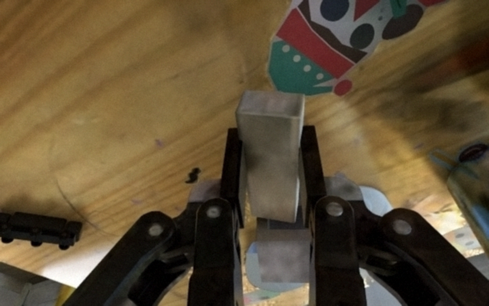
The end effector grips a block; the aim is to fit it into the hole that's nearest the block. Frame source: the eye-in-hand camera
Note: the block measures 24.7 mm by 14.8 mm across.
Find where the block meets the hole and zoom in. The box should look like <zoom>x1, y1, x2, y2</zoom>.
<zoom>170, 70, 370, 270</zoom>
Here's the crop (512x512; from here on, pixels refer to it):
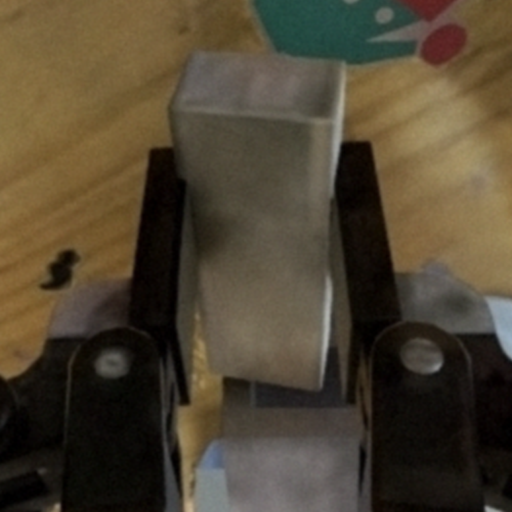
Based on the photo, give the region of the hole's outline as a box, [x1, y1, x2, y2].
[251, 346, 372, 408]
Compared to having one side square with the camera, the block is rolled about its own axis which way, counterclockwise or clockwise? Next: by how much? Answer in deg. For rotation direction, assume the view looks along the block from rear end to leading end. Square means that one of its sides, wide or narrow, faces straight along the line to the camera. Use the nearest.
Clockwise, 12°
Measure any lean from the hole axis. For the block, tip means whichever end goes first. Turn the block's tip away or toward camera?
toward
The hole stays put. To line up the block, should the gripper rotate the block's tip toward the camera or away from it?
Rotate the tip 4° toward the camera.
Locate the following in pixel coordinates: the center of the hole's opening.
(309, 376)
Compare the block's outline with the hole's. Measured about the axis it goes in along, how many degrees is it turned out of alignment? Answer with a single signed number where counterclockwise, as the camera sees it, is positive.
-11 degrees
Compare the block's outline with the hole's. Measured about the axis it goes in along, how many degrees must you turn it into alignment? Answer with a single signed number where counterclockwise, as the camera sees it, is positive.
+11 degrees
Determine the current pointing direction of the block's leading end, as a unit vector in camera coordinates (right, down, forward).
[0.10, 0.67, 0.74]
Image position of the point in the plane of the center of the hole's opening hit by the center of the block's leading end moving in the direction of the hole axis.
(269, 365)
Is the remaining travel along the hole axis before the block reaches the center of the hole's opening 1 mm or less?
No
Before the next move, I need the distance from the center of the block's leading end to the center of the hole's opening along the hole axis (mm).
4.1 mm
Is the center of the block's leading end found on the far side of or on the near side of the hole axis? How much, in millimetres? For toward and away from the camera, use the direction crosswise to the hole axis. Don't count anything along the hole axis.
Far side, 3.0 mm
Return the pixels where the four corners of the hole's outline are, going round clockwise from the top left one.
(251, 347), (364, 346), (372, 407), (251, 408)
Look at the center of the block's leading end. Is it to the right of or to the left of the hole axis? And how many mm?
Left, 8.7 mm
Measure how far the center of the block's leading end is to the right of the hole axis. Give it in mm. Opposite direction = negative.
-8.7
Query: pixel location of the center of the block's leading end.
(269, 354)
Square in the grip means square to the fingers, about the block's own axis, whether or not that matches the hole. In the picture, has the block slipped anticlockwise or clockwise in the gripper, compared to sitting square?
clockwise
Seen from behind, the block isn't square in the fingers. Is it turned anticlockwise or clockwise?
clockwise
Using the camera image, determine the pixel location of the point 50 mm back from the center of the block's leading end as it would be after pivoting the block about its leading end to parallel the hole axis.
(260, 185)
